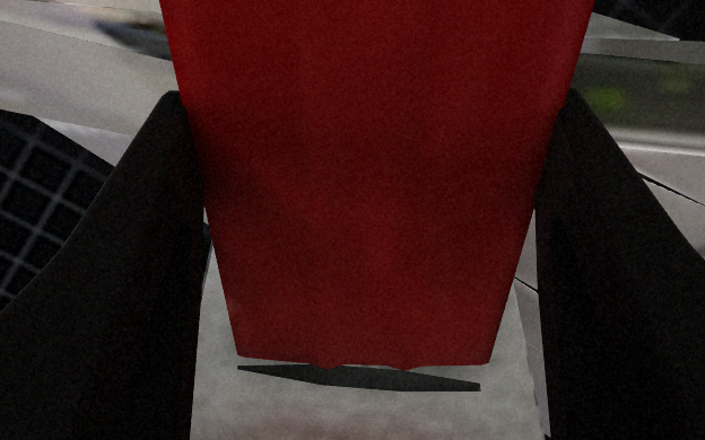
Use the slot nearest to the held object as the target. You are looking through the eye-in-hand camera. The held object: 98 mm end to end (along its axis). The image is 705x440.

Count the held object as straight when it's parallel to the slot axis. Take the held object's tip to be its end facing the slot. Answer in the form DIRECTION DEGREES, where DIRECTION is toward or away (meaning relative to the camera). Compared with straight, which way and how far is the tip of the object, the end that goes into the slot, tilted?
away 25

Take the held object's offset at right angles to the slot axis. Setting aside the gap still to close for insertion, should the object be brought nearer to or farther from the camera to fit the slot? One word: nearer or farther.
farther

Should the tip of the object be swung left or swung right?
It should be swung left.

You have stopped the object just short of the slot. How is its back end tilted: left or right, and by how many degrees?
Left, 3°

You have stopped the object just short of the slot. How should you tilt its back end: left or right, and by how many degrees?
Right, 3°
